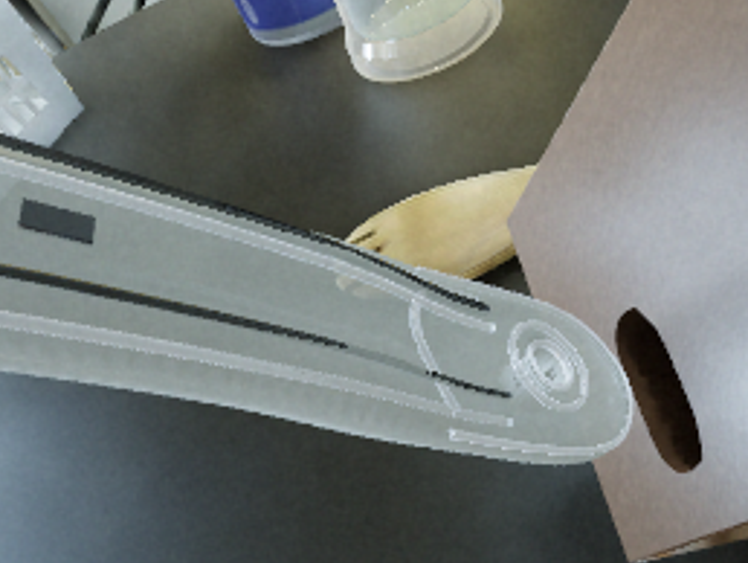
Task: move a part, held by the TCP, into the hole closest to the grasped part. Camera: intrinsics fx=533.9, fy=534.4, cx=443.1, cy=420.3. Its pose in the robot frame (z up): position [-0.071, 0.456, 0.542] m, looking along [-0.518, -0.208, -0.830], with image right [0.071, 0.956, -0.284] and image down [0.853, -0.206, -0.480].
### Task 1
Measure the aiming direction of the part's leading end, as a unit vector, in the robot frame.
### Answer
[-0.16, 0.65, -0.74]
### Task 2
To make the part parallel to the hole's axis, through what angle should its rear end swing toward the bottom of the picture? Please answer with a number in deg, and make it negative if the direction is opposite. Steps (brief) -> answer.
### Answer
Leading end at (619, 390)
50 mm back along its center line: (255, 321)
If it were straight, that would be at (239, 413)
The difference has a component of 84.0 px toward the top of the picture
At about 10.48 px/mm, that's 84.0 / 10.48 = 8.0 mm
Its rear end leans asin(8.0 / 50) = 9° that way, so its leading end points toward the bottom of the picture
Final answer: 9
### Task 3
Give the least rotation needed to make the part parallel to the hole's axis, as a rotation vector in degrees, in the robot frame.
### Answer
[14, 4, 0]
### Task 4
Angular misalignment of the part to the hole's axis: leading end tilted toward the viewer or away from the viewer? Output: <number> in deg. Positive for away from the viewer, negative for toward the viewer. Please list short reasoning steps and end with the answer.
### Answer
If it were straight, the part would be seen about 49° from end-on
It's seen about 38° from end-on
Its rear end leans 49 - 38 = 11° toward the viewer, so its leading end points away from the viewer
Final answer: 11
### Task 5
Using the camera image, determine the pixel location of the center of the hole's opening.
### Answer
(655, 387)
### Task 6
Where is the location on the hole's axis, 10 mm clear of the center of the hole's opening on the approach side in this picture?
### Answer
(599, 390)
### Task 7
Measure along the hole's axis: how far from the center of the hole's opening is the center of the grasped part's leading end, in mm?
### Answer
5.8 mm
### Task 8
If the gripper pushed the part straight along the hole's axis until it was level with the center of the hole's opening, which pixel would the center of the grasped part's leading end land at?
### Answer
(650, 388)
